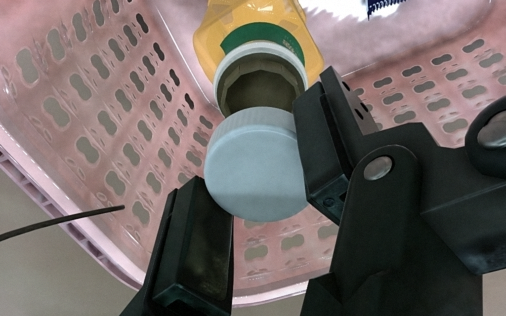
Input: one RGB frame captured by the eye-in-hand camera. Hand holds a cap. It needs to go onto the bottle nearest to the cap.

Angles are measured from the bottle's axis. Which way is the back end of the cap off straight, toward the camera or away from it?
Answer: Toward the camera, by 4°.
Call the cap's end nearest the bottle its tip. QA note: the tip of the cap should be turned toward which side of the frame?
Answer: Left
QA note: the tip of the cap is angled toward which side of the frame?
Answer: Right
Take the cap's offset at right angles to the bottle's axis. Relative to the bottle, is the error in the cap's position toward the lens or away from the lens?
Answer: Away from the lens
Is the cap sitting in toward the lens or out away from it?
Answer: out
